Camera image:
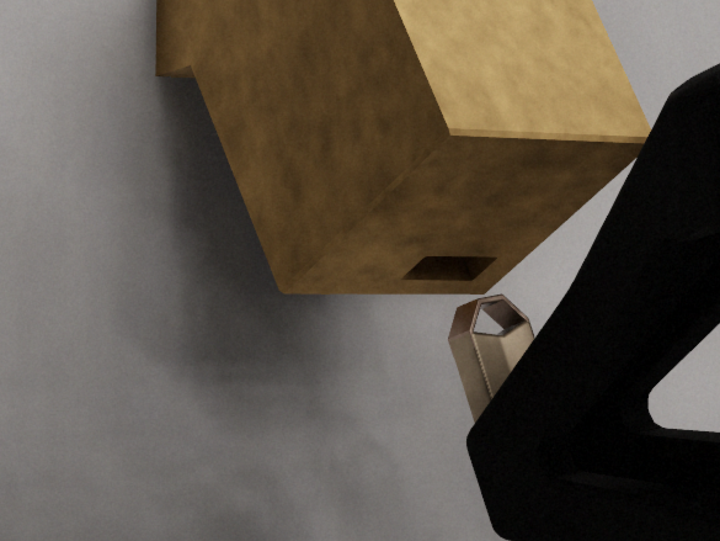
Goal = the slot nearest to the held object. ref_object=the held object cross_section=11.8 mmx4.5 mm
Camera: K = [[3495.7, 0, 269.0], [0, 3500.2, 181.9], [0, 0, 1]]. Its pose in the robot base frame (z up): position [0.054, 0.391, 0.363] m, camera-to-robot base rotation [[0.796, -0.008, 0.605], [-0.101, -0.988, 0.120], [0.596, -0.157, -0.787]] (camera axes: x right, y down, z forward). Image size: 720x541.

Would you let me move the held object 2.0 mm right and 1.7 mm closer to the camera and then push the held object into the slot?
No. That move goes the wrong way. Tilt the held object's rear end 5 degrees right and 16 degrees closer to the camera, pivoting on its leading end. Move the held object 2.0 mm left and 1.7 mm closer to the camera. Then push it straight in.
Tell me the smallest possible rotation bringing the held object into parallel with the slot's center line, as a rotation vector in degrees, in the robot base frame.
[-16, -3, -7]
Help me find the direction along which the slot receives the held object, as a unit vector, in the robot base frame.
[0.00, 0.91, -0.41]
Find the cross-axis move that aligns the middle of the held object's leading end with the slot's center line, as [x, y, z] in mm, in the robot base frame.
[-2.7, -0.1, -0.2]
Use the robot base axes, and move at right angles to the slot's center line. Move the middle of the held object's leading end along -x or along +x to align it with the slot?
-x
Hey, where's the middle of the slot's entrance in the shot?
(449, 268)
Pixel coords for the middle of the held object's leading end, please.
(479, 300)
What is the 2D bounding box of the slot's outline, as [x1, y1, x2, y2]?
[399, 256, 498, 280]
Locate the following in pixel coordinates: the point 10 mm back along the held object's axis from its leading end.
(502, 372)
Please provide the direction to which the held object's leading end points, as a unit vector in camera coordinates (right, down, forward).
[-0.29, -0.94, 0.15]
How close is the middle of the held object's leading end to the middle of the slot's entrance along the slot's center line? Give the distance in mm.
5.2 mm
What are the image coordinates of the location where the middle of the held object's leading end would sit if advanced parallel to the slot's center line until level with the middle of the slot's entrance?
(465, 267)
